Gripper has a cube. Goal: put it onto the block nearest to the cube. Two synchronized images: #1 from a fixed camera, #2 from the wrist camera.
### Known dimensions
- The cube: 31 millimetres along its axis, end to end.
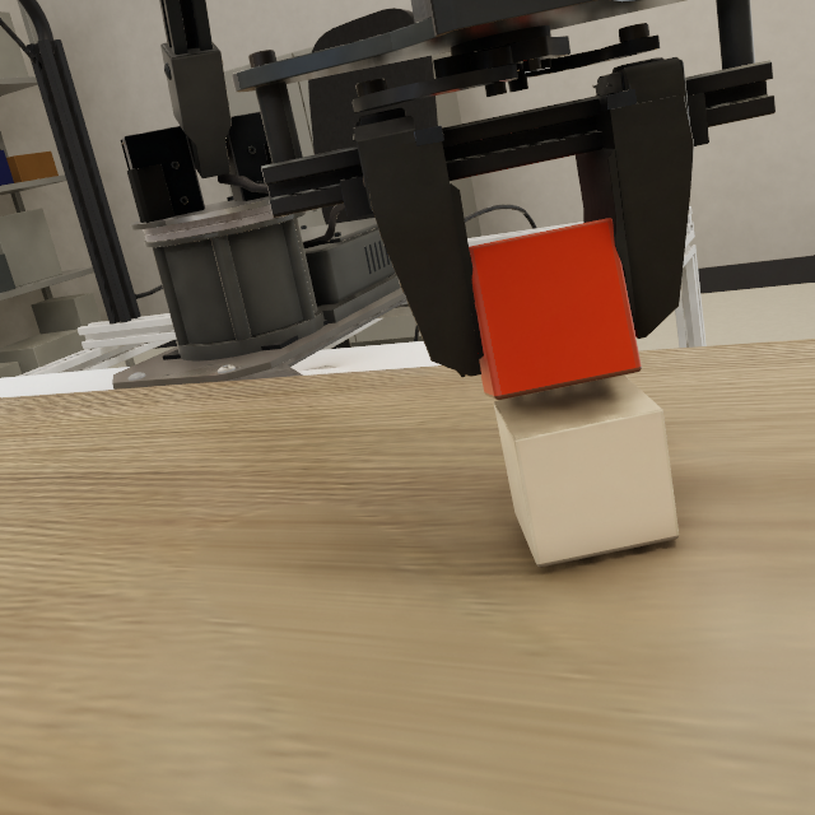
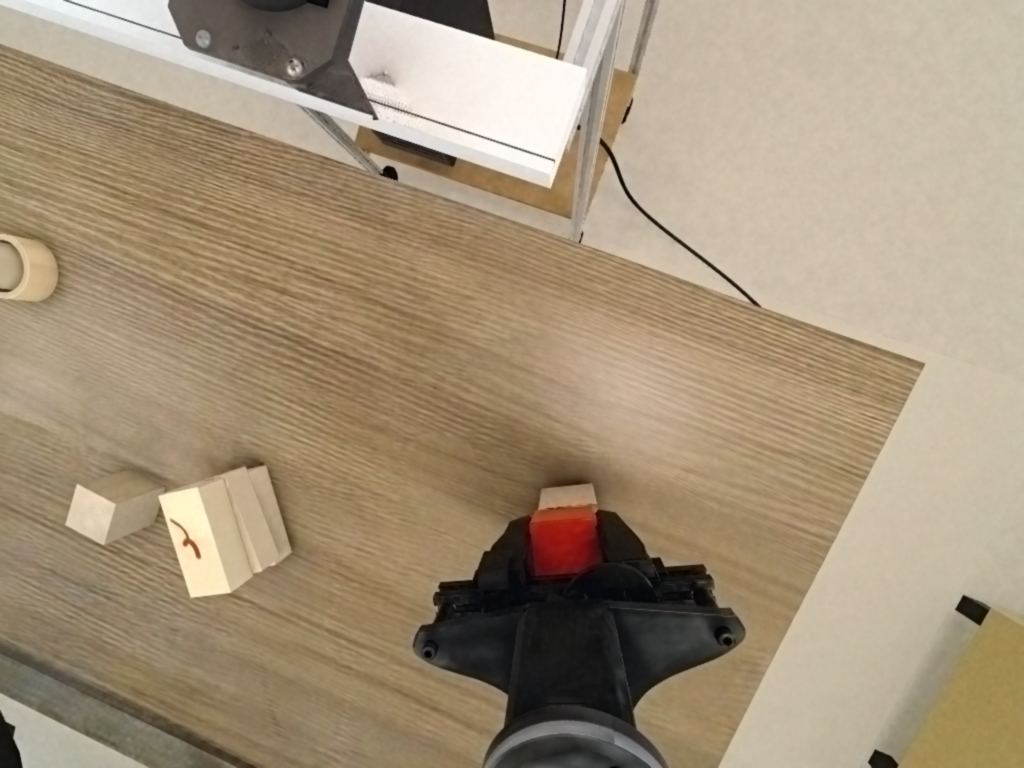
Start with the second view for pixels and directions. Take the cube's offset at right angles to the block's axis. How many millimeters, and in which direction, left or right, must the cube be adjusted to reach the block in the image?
2.2 mm, right
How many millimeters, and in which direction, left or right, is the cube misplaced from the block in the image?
2.2 mm, left
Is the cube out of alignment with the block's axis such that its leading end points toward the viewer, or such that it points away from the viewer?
Away
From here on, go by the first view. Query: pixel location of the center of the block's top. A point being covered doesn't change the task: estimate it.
(572, 404)
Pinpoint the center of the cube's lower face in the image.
(558, 384)
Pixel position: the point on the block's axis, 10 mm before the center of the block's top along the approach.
(565, 359)
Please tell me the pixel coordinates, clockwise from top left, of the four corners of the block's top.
(492, 400), (624, 373), (664, 408), (512, 439)
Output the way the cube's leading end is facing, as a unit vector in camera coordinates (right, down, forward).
[0.20, 0.98, 0.04]
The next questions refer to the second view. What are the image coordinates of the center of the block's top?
(570, 532)
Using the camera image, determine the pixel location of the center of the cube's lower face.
(566, 537)
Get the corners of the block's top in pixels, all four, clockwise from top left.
(537, 508), (597, 503), (604, 556), (545, 561)
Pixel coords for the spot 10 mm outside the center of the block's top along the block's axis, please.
(571, 542)
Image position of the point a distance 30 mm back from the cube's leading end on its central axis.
(566, 554)
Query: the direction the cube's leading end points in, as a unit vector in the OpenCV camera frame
[0.15, 0.15, 0.98]
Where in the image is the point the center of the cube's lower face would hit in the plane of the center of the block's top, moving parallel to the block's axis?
(566, 532)
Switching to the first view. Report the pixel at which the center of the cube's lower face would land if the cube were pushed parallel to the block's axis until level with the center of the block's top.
(561, 405)
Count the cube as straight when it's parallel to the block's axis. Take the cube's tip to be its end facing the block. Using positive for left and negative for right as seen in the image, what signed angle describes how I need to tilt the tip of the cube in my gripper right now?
2°
